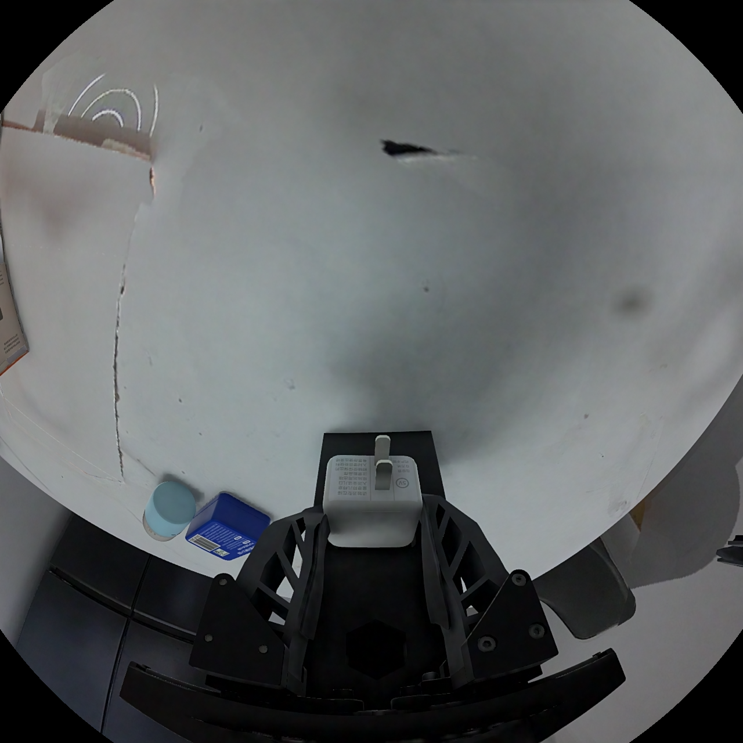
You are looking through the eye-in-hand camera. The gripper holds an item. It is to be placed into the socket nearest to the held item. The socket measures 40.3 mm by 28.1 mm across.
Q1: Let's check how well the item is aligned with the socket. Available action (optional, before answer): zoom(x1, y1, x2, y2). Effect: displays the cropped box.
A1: zoom(250, 390, 450, 590)
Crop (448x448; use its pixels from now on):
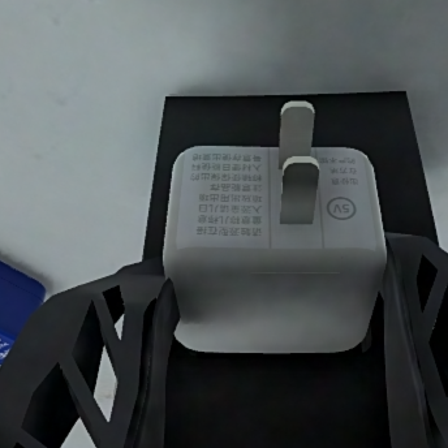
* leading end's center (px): [268, 304]
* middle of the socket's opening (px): [277, 302]
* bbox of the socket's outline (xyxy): [183, 248, 373, 356]
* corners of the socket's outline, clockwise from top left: [191, 252], [361, 248], [373, 352], [183, 356]
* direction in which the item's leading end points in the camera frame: [-0.04, 0.86, 0.51]
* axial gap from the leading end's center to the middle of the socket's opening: 4.3 mm
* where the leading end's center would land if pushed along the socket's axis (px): [269, 313]
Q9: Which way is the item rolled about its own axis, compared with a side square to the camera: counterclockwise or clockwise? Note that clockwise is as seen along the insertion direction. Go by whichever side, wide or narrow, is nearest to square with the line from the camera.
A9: counterclockwise
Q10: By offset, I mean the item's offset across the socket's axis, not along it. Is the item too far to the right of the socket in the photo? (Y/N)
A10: N
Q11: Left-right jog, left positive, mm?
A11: -2.0 mm
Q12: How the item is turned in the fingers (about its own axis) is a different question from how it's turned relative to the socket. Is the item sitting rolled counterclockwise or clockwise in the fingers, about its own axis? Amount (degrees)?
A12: 1° clockwise
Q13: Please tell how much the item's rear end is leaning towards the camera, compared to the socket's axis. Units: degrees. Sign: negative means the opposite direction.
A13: -1
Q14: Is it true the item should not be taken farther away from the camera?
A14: No
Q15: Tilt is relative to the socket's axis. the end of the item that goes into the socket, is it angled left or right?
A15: left
